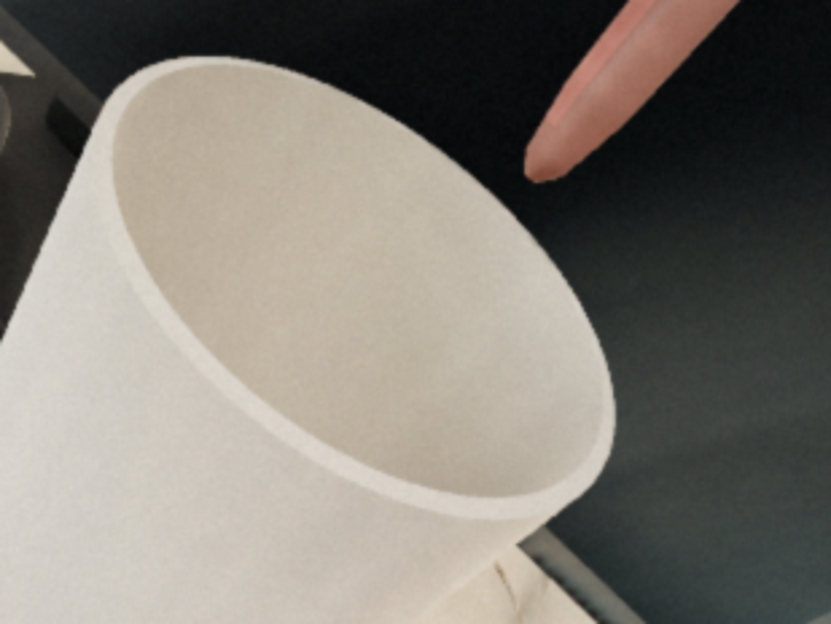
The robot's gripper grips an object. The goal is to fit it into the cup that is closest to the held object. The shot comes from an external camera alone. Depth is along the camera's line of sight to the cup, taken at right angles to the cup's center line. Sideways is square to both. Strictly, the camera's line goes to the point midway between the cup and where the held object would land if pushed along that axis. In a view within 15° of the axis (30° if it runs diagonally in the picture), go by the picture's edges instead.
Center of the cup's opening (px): (385, 226)
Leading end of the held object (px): (530, 178)
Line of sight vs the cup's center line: 62°
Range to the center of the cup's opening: 8.1 cm
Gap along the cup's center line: 13 mm
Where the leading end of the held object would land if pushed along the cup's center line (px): (477, 240)

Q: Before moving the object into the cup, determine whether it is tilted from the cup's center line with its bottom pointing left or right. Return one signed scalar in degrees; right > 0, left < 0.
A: -1

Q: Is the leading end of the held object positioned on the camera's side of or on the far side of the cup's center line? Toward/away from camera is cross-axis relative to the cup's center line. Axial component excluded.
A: Far side

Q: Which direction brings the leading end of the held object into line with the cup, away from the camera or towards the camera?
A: Towards

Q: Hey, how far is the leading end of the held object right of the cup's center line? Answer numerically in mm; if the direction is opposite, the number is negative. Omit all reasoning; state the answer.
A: 11

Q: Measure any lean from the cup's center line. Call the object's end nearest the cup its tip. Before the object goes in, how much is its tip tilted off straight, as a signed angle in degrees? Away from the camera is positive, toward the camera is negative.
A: -9°

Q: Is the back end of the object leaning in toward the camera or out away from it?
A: away
